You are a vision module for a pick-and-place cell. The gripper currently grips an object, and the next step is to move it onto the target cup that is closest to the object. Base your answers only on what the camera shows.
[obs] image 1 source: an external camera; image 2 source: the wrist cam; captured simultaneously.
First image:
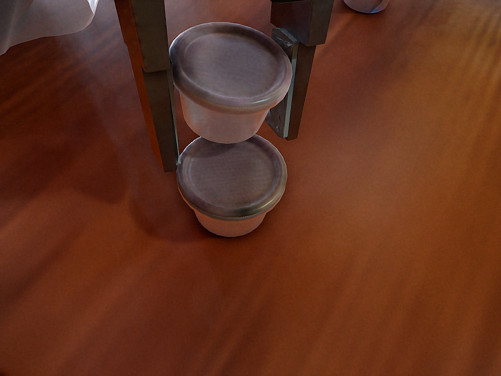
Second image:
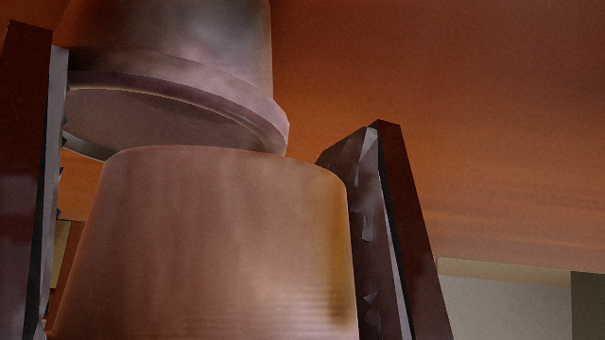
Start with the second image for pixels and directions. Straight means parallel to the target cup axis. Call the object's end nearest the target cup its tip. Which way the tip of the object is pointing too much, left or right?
It points too much to the left.

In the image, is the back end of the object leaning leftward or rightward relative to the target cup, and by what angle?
Rightward, 3.1°

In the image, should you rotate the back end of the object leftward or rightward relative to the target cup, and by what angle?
Leftward, 3.1°

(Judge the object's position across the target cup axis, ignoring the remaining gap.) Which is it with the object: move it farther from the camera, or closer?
Move it farther from the camera, 16.6 mm.

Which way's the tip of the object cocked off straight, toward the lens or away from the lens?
Toward

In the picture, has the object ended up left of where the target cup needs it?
No
